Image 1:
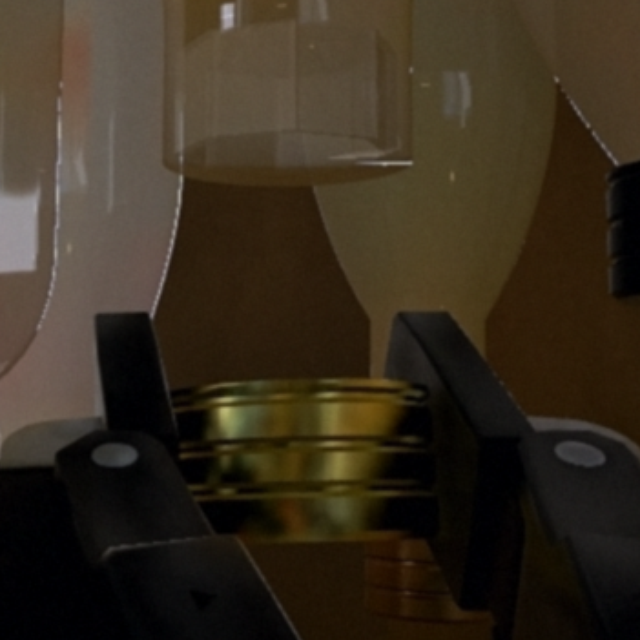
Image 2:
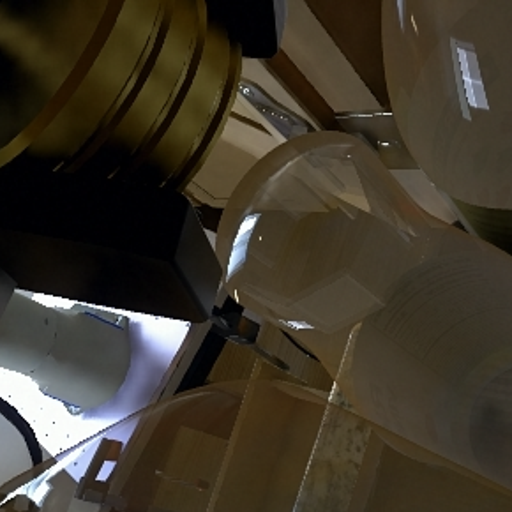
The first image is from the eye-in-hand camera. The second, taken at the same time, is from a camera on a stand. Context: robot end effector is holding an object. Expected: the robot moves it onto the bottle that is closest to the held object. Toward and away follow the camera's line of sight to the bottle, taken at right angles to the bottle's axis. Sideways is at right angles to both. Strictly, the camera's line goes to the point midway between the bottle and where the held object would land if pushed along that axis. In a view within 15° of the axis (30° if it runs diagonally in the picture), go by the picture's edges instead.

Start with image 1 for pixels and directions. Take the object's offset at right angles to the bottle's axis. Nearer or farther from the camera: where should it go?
farther
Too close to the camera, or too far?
Too close.
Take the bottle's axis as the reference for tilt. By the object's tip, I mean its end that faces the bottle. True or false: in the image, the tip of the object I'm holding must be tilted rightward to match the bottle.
True
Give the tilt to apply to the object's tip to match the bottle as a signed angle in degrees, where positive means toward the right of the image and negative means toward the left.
+4°
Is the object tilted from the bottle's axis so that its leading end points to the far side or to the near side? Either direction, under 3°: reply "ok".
far side
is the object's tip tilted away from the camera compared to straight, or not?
yes
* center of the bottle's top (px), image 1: (285, 163)
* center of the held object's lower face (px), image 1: (286, 393)
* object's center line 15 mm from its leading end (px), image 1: (293, 517)
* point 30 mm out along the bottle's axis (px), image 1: (284, 394)
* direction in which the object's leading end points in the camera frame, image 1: [-0.02, -0.98, 0.22]
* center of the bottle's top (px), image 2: (293, 220)
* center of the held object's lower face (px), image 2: (142, 127)
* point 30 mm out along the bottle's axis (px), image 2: (170, 116)
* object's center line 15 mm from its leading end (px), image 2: (46, 52)
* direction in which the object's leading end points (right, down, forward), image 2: [0.63, 0.34, 0.70]
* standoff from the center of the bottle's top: 30 mm
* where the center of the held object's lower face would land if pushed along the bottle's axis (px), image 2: (268, 226)
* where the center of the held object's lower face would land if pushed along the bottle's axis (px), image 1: (286, 155)
